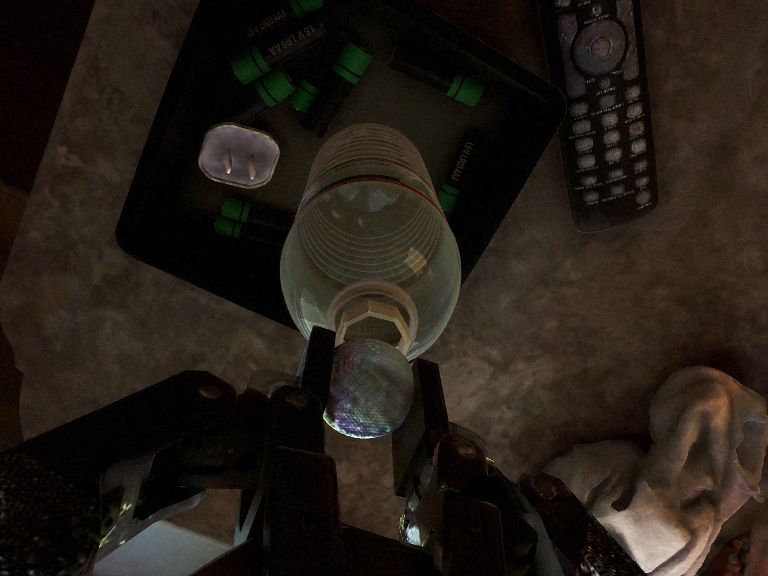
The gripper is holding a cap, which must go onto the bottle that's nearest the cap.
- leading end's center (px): (365, 379)
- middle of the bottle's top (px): (372, 345)
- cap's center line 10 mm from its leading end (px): (364, 399)
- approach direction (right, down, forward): [-0.03, -0.41, 0.91]
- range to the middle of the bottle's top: 18.1 cm
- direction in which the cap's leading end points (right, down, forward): [-0.01, -0.42, 0.91]
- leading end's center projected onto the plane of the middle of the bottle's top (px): (365, 369)

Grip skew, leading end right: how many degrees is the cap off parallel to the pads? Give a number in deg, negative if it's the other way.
0

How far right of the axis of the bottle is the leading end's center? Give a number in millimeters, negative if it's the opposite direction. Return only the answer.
-2.2

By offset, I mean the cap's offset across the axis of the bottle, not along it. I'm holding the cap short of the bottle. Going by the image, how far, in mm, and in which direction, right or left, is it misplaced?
2.2 mm, left

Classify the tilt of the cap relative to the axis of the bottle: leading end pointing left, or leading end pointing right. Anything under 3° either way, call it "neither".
neither

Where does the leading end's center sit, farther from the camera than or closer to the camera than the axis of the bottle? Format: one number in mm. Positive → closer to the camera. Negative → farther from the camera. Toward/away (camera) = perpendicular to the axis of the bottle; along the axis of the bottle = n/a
-8.2

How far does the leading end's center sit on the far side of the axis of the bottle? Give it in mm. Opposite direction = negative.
+8.2
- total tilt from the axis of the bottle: 1°
